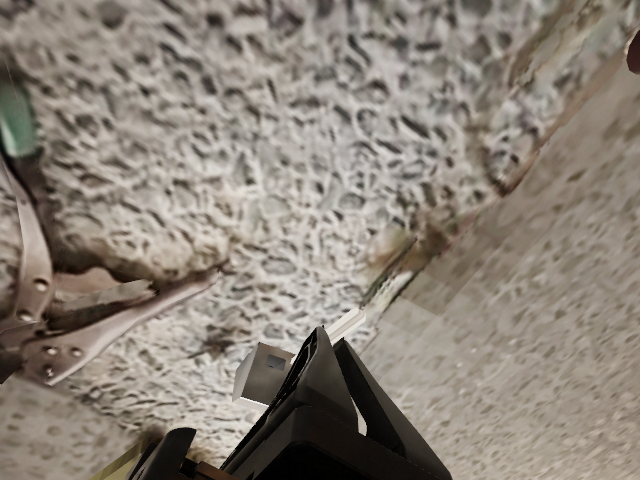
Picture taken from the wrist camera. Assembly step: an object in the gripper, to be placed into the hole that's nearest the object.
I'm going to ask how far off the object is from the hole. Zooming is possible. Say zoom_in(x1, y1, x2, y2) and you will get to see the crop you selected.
zoom_in(250, 310, 350, 410)
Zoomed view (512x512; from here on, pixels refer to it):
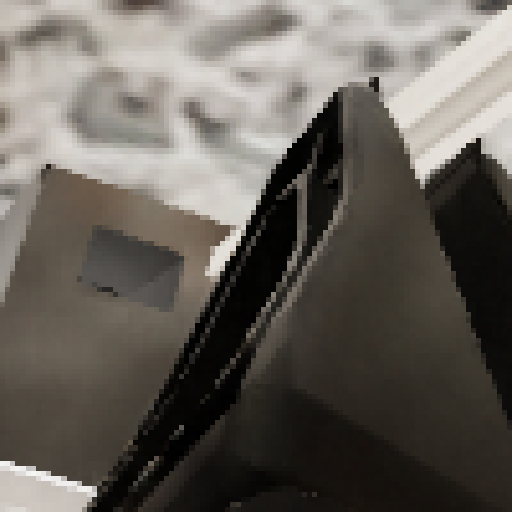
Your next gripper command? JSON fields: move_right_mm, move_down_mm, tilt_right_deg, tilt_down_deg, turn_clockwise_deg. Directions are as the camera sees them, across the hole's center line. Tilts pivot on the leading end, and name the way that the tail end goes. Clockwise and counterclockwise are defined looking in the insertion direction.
{"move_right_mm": -10.7, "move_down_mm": -0.2, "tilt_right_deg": -12, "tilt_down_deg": 11, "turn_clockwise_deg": -7}
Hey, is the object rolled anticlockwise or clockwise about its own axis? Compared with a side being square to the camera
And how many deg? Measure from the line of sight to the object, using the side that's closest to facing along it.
32° anticlockwise
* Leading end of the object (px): (226, 273)
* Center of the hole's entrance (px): (132, 268)
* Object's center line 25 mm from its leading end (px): (337, 190)
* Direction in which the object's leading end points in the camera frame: [-0.52, 0.61, 0.60]
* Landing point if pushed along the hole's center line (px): (222, 276)
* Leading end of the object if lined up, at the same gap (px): (136, 265)
